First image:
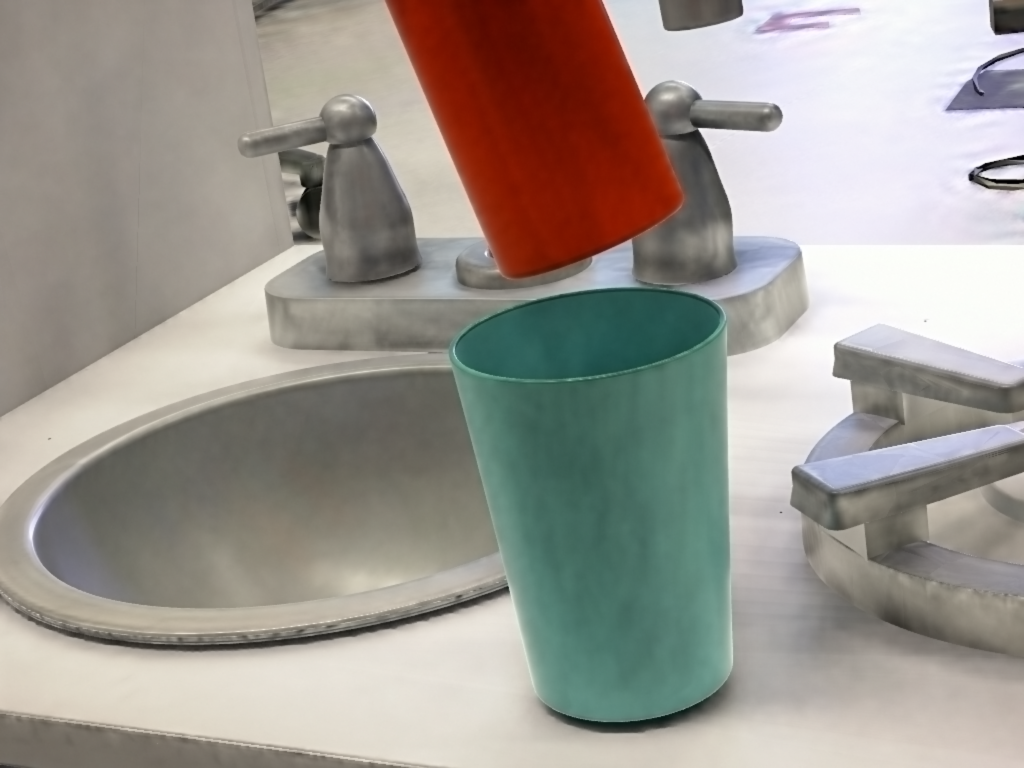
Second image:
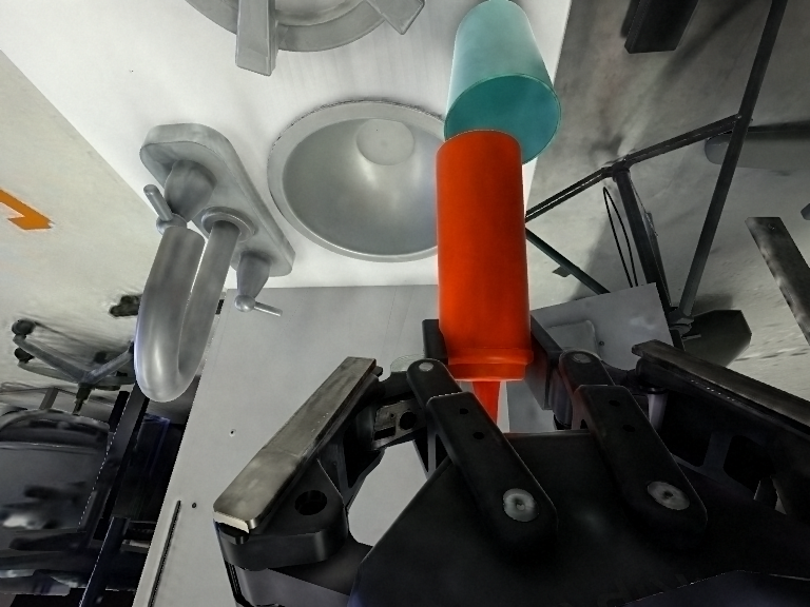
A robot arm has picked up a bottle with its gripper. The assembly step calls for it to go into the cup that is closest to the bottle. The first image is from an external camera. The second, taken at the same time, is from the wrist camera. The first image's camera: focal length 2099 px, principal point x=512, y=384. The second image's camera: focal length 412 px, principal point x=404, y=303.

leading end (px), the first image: x=594, y=240
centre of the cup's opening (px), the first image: x=586, y=331
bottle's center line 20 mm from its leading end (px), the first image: x=550, y=135
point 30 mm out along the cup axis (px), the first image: x=563, y=164
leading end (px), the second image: x=477, y=154
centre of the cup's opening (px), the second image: x=500, y=128
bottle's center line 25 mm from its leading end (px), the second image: x=479, y=209
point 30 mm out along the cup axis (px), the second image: x=506, y=179
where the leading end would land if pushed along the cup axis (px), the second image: x=476, y=132
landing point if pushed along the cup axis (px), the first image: x=603, y=311

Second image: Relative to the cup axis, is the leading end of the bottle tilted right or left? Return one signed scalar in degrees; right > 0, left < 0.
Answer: 2

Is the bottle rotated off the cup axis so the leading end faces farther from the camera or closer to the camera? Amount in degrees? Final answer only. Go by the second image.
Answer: 17 degrees closer

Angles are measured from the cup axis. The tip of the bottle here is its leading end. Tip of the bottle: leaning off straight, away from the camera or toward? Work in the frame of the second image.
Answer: Toward
